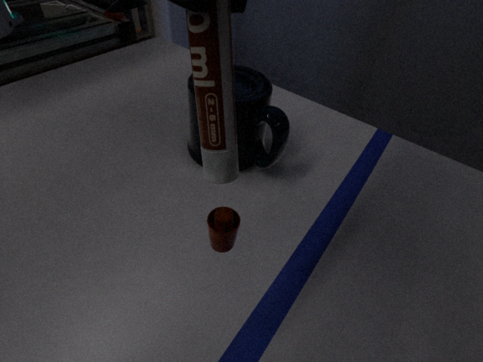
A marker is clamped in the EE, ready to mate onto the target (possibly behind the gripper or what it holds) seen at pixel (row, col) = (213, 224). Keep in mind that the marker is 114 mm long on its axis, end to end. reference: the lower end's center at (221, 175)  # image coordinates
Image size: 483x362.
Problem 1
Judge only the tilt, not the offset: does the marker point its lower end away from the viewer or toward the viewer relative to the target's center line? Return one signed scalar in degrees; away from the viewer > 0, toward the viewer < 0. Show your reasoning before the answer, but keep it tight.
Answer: If it were straight, the marker would be seen about 44° from end-on
It's seen about 63° from end-on
Its tail end leans 63 - 44 = 19° away from the viewer, so its lower end points toward the viewer
So: -19
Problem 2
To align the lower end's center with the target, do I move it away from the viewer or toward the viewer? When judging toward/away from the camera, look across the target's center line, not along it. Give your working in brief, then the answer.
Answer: Lower end at (221, 175), target at (224, 213)
Gap along the axis ≈ 19.0 mm
Pushed straight on, it lands at (220, 199)
Its miss has a component of 13.8 px away from the viewer
Scale that way ≈ 1.46 px/mm
Offset = 13.8 / 1.46 = 9.5 mm
So: Toward
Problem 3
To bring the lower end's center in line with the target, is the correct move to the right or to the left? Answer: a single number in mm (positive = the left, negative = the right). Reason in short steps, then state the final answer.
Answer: Lower end at (221, 175), target at (224, 213)
Gap along the axis ≈ 19.0 mm
Pushed straight on, it lands at (220, 199)
Its miss has a component of 4.5 px to the left
Scale that way ≈ 1.84 px/mm
Offset = 4.5 / 1.84 = 2.4 mm
So: -2.4
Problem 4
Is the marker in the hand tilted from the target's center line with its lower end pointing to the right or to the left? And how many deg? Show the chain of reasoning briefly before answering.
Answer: Lower end at (221, 175)
50 mm back along its center line: (213, 70)
If it were straight, that would be at (226, 82)
The difference has a component of 14.7 px to the left
At about 2.53 px/mm, that's 14.7 / 2.53 = 5.8 mm
Its tail end leans asin(5.8 / 50) = 7° that way, so its lower end points to the right
So: Right, 7°
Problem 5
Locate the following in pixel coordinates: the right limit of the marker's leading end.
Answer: (238, 175)
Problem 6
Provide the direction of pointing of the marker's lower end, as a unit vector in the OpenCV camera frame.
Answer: [0.04, 0.88, 0.47]
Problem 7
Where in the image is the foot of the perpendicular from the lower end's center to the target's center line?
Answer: (225, 190)
